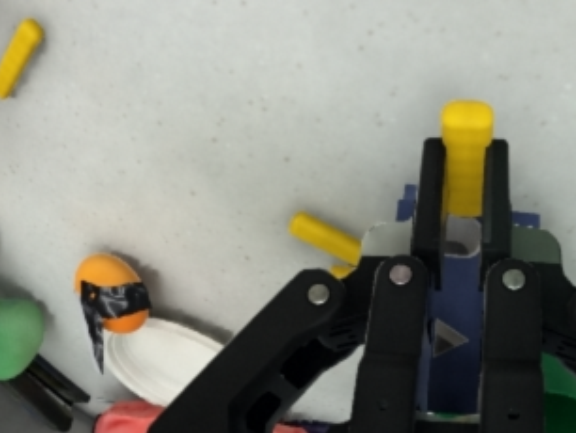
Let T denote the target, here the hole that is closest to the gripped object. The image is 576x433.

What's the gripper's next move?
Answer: Tilt the gripped object's tail end 10° right and 11° closer to the camera, pivoting on its leading end. Shift the gripped object 8.8 mm closer to the camera. Then push it straight in.
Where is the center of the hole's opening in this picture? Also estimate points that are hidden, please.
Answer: (454, 235)
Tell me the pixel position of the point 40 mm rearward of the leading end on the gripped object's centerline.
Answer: (467, 122)
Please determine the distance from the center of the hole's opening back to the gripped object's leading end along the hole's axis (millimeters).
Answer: 3.7 mm
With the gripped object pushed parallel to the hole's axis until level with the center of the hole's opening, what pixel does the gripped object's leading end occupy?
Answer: (464, 212)
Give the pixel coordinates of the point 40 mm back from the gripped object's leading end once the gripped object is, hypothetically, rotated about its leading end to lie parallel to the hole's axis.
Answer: (486, 153)
